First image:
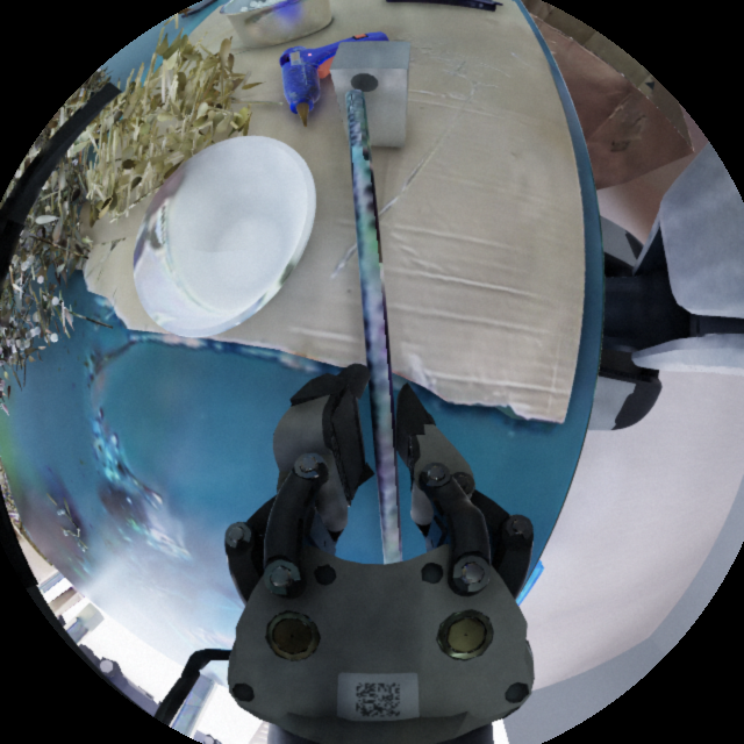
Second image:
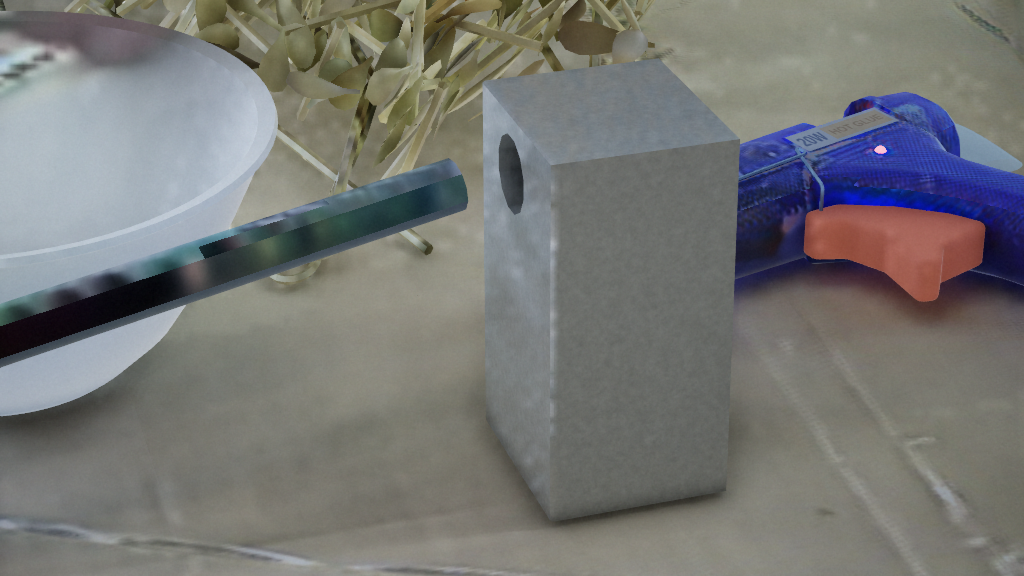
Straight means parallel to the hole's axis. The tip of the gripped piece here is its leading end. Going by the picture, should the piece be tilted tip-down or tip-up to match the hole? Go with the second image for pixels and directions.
tip-down
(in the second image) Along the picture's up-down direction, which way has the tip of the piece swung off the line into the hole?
Upward
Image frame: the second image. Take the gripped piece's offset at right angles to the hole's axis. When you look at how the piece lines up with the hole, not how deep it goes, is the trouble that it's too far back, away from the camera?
Yes
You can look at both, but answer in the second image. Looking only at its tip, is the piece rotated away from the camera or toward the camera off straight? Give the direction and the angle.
Away from the camera, 7°
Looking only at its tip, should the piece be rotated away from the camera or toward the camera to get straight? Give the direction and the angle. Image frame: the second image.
Toward the camera, 7°
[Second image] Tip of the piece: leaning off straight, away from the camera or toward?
Away
